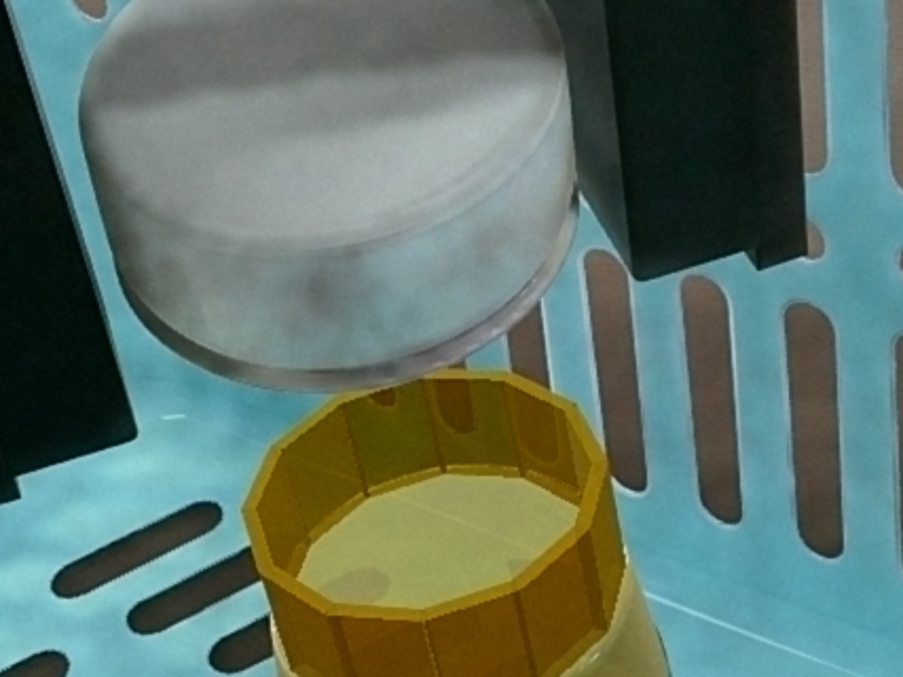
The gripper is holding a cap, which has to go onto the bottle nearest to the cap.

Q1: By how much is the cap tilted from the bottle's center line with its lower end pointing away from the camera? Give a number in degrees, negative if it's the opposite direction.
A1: 12

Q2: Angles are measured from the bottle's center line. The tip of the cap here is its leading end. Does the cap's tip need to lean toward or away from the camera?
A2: It needs to lean toward the camera.
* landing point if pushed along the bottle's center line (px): (405, 458)
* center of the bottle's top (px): (422, 486)

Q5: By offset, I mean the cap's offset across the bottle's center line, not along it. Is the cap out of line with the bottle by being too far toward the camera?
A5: No

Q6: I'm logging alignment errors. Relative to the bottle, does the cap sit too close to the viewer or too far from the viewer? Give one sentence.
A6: It sits too far from the viewer.

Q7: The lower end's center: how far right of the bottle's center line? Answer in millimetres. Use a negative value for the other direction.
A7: -0.9

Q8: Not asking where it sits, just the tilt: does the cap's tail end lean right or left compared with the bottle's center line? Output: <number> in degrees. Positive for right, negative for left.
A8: 3

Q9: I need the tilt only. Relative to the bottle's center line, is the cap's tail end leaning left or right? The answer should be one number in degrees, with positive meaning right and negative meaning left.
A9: 3
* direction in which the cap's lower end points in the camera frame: [0.14, 0.67, 0.73]
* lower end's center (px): (343, 215)
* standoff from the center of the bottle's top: 27.4 mm
